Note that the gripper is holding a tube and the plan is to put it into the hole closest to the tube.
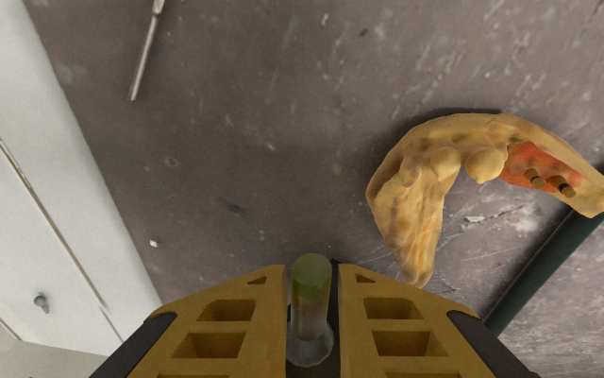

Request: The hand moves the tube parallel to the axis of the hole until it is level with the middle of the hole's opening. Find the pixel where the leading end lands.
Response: (308, 328)
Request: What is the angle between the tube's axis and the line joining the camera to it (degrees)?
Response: 32°
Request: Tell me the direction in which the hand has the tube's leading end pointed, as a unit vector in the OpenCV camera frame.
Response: [-0.02, 0.82, 0.58]
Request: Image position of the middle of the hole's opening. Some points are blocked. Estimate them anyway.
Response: (307, 338)
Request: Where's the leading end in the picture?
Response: (308, 323)
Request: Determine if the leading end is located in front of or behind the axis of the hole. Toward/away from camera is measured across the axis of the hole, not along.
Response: Behind
